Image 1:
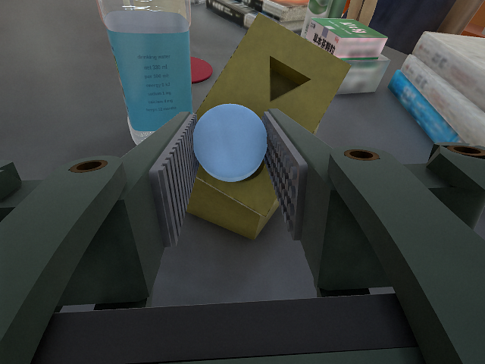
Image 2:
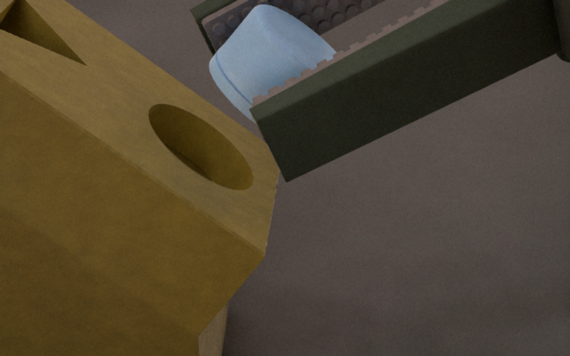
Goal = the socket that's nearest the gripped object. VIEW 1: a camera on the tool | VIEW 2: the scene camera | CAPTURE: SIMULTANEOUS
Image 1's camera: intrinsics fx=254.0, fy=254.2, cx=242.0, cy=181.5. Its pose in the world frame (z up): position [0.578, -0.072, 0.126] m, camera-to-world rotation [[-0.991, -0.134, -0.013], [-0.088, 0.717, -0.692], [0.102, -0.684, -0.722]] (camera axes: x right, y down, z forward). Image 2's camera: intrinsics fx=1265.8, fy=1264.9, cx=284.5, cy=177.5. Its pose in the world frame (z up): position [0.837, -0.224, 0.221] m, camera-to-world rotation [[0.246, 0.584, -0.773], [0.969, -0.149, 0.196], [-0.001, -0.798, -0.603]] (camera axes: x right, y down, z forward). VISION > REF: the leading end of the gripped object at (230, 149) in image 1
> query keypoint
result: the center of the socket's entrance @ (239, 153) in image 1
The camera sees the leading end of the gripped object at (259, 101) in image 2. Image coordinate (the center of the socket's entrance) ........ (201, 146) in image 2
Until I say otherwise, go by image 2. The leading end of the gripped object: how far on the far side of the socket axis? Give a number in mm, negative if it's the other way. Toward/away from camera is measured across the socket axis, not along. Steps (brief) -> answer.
Image 2: leading end at (259, 101), socket at (201, 146)
Image 1: leading end at (230, 149), socket at (239, 153)
Let g be the gap along the axis, d the offset away from image 2's camera, and s the offset to the right in image 2
s ≈ 4.5 mm
In image 2 it looks 17.4 mm out along the axis: 0.93 g + 0.37 d = 17.4
In image 1 it looks -4.2 mm across the axis (right is positive): 0.85 d - 0.52 s = -4.2
Solving: g = 19.6 mm, d = -2.2 mm
Final answer: -2.2

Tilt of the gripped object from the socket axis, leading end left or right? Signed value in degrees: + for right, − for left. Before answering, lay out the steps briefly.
Leading end at (259, 101)
10 mm back along its center line: (284, 71)
If it were straight, that would be at (283, 70)
The difference has a component of 1.0 px right
At about 4.12 px/mm, that's 1.0 / 4.12 = 0.2 mm
Its tail end leans asin(0.2 / 10) = 1° that way, so its leading end points left
Final answer: -1
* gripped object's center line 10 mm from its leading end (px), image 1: (230, 144)
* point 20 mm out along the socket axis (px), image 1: (240, 144)
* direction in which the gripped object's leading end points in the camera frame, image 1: [-0.03, 0.07, 1.00]
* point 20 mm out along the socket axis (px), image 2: (247, 86)
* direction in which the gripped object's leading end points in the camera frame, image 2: [-0.61, 0.71, 0.34]
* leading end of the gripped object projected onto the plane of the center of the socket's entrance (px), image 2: (213, 159)
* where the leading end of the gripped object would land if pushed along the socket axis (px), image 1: (231, 157)
